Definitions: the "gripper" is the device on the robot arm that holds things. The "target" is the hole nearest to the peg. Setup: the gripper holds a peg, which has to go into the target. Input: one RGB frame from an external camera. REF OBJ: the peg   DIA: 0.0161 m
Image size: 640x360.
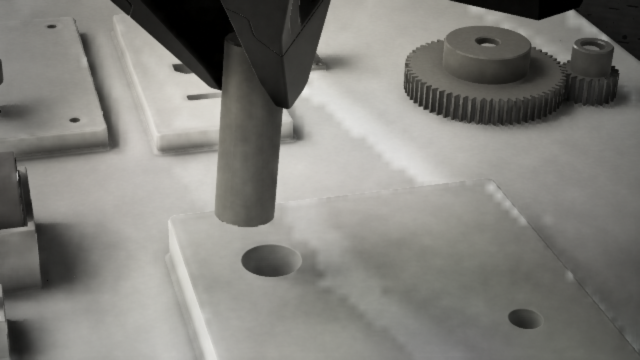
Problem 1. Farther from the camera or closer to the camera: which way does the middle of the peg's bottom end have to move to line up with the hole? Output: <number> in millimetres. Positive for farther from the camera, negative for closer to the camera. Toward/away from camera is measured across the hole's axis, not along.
7.7
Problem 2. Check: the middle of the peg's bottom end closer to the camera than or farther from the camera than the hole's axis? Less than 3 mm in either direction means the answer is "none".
closer
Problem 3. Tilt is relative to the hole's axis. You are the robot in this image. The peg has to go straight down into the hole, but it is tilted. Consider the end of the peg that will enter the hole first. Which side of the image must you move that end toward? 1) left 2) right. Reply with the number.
2
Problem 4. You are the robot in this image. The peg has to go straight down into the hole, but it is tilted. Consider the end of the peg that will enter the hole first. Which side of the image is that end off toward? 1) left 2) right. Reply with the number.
1
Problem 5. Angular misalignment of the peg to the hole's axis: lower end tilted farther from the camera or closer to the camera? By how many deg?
closer, 7 deg
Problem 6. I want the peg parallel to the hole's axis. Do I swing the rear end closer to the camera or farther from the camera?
closer
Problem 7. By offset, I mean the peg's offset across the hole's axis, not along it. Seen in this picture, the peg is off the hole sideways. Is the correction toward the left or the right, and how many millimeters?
Toward the right, 7.5 mm
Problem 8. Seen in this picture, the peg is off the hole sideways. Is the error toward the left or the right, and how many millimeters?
Toward the left, 7.5 mm
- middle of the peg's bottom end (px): (244, 215)
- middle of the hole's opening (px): (271, 260)
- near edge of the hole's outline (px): (271, 276)
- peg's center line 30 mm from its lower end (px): (251, 110)
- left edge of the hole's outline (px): (241, 260)
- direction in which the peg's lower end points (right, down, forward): [-0.09, 0.92, 0.38]
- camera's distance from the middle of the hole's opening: 34.4 cm
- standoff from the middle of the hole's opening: 19.2 mm
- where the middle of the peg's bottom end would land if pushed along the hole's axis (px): (244, 275)
